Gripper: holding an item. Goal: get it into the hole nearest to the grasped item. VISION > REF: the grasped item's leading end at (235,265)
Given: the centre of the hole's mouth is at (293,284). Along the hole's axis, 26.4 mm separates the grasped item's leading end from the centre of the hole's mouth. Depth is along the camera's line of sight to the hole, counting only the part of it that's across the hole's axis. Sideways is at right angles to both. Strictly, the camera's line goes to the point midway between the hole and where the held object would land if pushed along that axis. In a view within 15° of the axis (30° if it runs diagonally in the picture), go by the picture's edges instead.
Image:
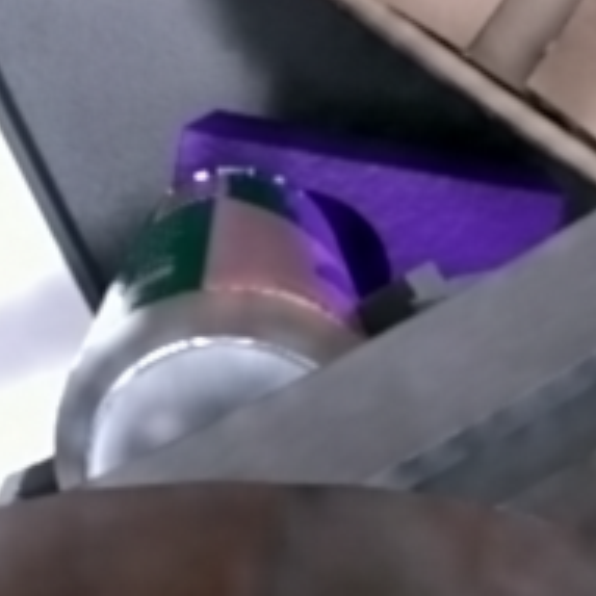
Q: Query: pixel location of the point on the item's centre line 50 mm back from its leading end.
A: (233,317)

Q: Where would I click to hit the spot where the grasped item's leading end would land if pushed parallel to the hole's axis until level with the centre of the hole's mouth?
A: (250,243)

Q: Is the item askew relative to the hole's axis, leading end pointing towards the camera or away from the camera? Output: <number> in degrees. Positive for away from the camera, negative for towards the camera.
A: 4

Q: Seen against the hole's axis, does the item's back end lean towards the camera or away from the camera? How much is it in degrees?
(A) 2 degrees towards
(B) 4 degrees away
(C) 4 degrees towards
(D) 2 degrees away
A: C

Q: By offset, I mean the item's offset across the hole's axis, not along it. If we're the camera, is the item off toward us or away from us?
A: toward us

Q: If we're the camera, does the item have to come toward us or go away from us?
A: away from us

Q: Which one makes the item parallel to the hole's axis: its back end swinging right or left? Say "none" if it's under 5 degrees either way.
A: left

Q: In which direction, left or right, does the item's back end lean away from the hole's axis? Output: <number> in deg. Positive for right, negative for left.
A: 7

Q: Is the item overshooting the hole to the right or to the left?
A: left

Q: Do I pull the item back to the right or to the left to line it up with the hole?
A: right

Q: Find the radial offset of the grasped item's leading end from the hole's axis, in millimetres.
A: 16.7 mm
